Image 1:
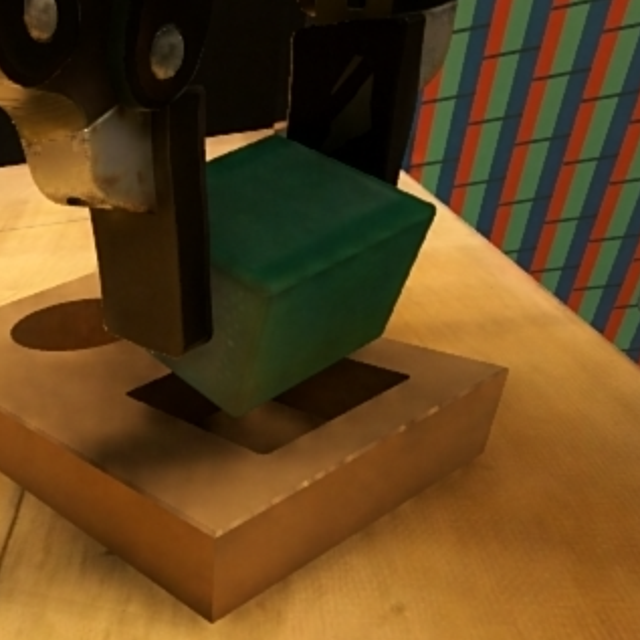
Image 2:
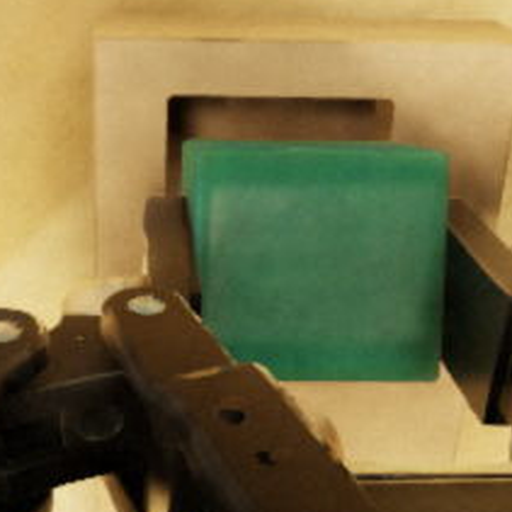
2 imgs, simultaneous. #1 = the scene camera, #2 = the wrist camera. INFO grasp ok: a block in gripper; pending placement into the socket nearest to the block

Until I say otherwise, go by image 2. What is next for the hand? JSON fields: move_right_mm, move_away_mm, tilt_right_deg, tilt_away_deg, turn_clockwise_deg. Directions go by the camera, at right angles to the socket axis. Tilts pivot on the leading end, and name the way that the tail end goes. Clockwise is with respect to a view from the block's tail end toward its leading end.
{"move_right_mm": -0.5, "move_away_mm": -4.8, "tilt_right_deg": -9, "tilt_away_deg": 15, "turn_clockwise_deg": 0}
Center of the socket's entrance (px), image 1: (260, 385)
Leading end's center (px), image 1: (240, 331)
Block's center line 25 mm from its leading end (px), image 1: (272, 206)
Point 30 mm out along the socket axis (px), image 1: (272, 230)
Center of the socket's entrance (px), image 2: (273, 195)
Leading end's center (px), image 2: (288, 241)
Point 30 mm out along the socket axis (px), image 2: (291, 266)
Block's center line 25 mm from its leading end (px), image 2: (319, 265)
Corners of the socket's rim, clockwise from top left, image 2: (167, 94), (395, 98), (372, 289), (162, 283)
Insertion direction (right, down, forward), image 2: [0.04, -0.40, 0.91]
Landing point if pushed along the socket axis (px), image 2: (281, 217)
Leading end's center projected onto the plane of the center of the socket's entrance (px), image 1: (238, 382)

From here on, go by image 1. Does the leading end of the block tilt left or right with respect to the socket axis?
Left

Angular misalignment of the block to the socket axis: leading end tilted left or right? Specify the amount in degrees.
Left, 10°
